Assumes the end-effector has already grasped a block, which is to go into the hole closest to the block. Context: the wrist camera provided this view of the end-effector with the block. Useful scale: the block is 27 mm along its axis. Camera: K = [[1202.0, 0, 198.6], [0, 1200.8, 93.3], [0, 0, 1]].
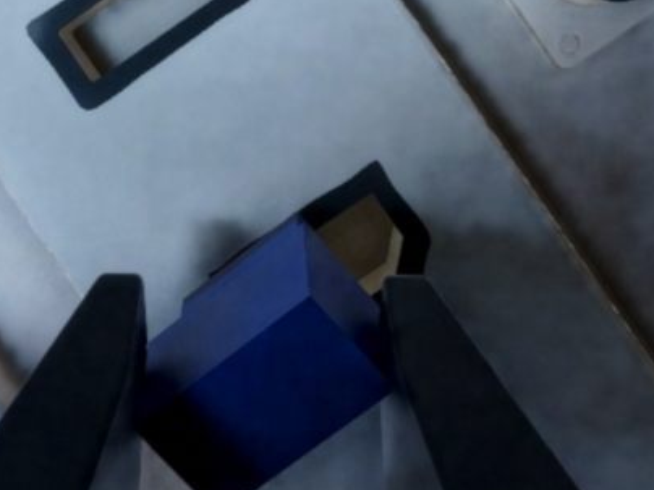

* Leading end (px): [262, 281]
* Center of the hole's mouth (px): [329, 272]
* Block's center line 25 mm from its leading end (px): [262, 399]
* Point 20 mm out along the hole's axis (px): [339, 312]
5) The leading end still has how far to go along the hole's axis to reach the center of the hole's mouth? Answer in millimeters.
Hard to tell from nearly end-on: probably 0 to 6 mm. A side view would settle it.
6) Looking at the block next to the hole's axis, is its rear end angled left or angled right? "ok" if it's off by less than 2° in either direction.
ok
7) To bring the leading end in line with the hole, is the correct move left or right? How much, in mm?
Right, 8 mm
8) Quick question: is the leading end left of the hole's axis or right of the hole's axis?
Left
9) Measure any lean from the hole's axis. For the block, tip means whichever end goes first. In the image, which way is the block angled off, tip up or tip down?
Tip up
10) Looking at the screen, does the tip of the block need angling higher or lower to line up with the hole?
Lower
